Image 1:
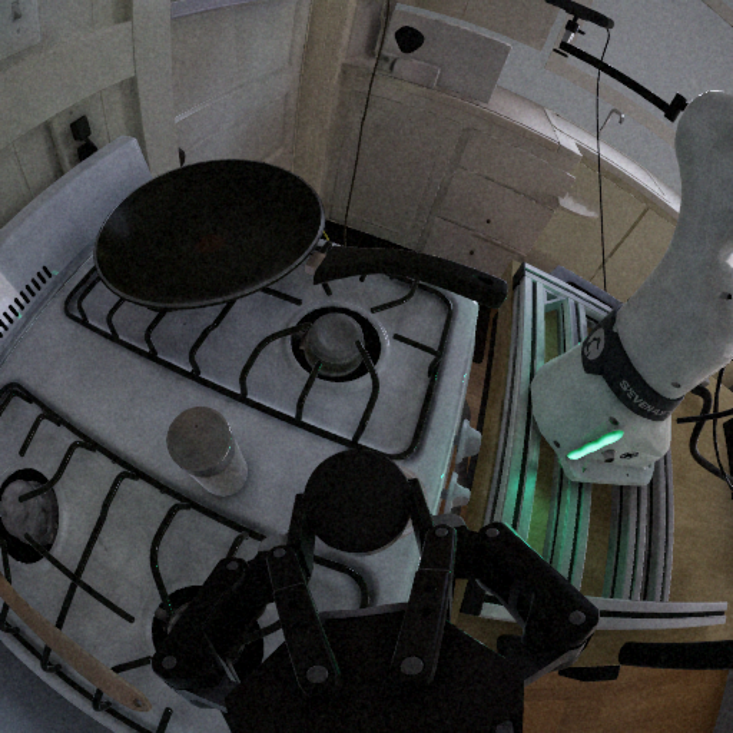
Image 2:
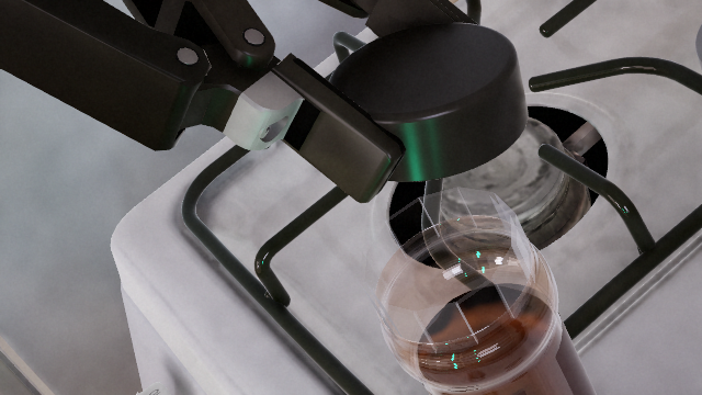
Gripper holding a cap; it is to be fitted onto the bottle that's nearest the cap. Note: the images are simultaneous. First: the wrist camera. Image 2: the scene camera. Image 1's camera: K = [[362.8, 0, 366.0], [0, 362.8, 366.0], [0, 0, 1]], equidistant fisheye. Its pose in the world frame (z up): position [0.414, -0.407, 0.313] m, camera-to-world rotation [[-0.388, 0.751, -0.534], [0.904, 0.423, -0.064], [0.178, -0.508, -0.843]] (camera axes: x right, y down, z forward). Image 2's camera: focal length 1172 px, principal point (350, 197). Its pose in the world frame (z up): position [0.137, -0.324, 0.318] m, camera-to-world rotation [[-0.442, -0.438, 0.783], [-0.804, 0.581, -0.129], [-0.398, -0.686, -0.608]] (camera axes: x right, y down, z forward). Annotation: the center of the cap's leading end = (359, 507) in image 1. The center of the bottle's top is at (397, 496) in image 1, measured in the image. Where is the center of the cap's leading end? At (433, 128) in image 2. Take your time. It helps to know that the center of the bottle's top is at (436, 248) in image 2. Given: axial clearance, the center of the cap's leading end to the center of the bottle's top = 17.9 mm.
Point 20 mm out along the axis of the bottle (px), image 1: (407, 489)
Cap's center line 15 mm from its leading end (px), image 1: (357, 500)
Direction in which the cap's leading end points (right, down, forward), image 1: [0.04, 0.56, 0.83]
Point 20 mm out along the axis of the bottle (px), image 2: (407, 195)
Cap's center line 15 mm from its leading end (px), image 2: (422, 79)
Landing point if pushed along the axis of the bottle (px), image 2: (457, 176)
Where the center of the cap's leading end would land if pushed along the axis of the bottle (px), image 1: (354, 512)
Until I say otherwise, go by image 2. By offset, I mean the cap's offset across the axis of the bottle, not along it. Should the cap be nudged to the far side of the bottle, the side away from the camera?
No
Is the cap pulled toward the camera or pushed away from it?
pushed
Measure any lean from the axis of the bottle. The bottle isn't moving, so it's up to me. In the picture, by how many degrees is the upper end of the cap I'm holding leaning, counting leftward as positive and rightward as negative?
-12°
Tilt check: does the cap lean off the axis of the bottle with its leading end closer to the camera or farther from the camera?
Closer
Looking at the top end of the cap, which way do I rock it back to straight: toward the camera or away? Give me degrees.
Toward the camera, 5°
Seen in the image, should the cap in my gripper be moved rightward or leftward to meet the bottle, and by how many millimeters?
Leftward, 13.6 mm
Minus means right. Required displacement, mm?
13.6 mm
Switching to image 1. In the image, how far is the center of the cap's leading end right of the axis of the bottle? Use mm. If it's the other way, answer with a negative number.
-24.4
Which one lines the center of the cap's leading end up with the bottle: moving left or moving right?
Right
